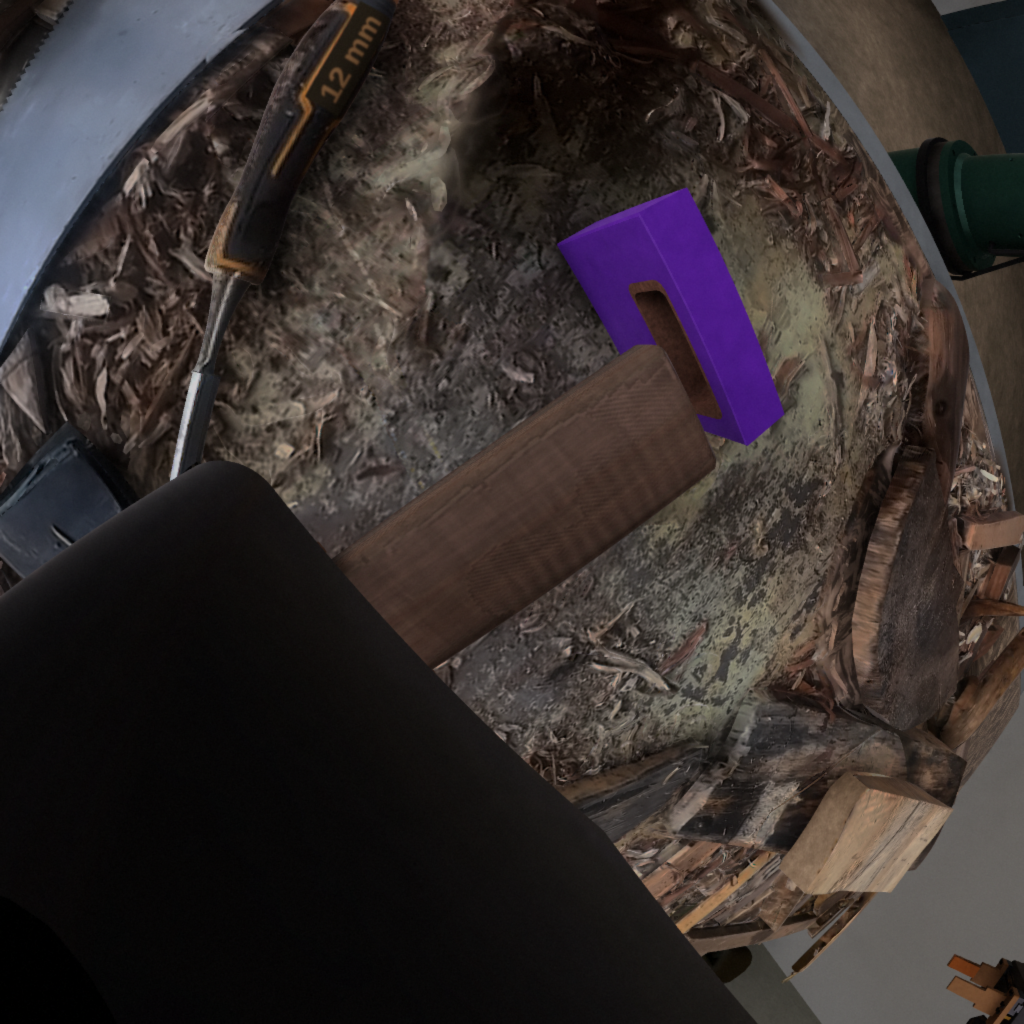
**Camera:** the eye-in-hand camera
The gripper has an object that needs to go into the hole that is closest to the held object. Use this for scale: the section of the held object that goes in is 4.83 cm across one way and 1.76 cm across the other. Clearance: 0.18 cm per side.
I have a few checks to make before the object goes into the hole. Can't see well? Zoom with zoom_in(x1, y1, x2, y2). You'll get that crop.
zoom_in(330, 40, 960, 670)
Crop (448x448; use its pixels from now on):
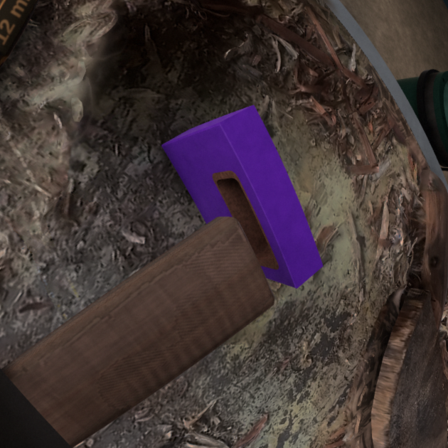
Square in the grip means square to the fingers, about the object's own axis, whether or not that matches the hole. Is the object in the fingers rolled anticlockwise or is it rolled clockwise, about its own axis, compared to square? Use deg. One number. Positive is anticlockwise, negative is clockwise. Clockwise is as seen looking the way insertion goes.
0
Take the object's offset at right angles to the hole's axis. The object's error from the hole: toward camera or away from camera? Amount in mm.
Toward camera, 18.3 mm.
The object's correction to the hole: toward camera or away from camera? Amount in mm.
Away from camera, 18.3 mm.
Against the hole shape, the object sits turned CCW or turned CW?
CCW
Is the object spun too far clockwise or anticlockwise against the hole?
anticlockwise
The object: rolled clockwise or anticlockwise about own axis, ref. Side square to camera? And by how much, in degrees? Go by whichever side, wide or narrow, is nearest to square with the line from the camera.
24 deg clockwise
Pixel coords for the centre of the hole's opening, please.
(246, 221)
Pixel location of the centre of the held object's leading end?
(250, 258)
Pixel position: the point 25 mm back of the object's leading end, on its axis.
(209, 288)
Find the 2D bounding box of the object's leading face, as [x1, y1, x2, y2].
[220, 215, 278, 303]
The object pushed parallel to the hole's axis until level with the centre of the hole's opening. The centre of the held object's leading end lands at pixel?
(279, 237)
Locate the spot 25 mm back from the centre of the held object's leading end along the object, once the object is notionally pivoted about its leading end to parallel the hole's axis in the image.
(210, 289)
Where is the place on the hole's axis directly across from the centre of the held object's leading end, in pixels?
(218, 241)
